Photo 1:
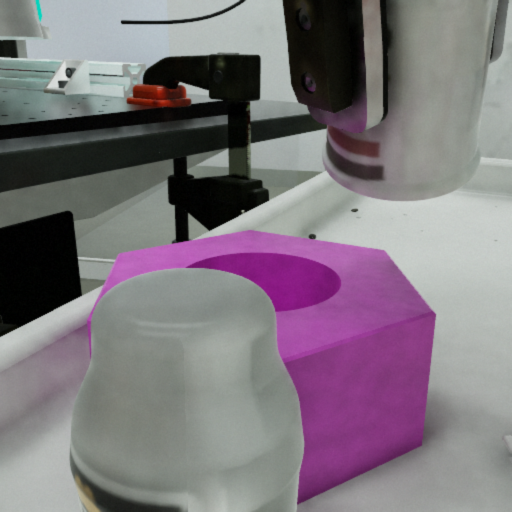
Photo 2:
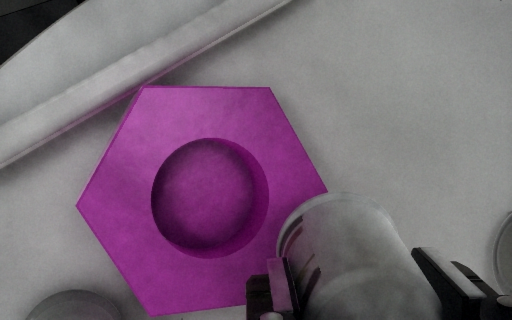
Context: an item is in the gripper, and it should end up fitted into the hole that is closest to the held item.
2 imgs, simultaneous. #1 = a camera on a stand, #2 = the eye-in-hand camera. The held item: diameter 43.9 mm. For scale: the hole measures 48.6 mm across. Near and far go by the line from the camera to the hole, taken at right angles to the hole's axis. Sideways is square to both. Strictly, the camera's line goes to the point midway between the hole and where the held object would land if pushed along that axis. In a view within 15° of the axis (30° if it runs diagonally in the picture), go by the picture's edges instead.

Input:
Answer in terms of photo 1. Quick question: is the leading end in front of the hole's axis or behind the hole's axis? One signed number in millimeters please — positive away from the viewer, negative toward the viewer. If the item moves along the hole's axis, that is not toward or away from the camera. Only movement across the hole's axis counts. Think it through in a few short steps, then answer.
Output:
Photo 1: leading end at (399, 158), hole at (258, 278)
Photo 2: leading end at (336, 247), hole at (212, 198)
Let g be the gap along the axis, d the offset away from photo 1's camera, and s the offset to the right in photo 1
s ≈ 39.2 mm
In photo 1 it looks 34.9 mm out along the axis: 0.93 g + 0.36 d - 0.04 s = 34.9
In photo 2 it looks 0.9 mm across the axis (down is positive): -0.96 d + 0.29 s = 0.9
Solving: g = 35.0 mm, d = 10.9 mm
So: 10.9
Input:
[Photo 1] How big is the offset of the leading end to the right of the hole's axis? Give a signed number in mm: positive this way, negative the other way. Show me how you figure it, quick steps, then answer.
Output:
Leading end at (399, 158), hole at (258, 278)
Gap along the axis ≈ 34.8 mm
Pushed straight in, it lands at (389, 272)
Its miss has a component of 131.1 px to the right
Scale that way ≈ 3.35 px/mm
Offset = 131.1 / 3.35 = 39.1 mm
So: 39.1
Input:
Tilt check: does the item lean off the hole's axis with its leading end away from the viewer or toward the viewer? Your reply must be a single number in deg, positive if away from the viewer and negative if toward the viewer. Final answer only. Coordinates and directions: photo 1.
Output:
22
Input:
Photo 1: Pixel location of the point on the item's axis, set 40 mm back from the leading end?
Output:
(409, 18)
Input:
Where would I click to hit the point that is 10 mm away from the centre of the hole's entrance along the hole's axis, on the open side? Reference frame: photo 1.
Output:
(258, 246)
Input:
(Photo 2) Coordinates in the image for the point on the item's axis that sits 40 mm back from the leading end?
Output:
(363, 310)
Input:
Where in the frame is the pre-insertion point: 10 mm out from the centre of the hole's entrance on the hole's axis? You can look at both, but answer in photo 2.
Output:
(218, 200)
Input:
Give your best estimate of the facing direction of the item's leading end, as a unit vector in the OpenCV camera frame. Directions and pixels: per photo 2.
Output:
[-0.04, -0.28, 0.96]
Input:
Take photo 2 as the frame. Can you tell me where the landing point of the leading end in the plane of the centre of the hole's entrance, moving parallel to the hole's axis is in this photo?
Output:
(298, 232)
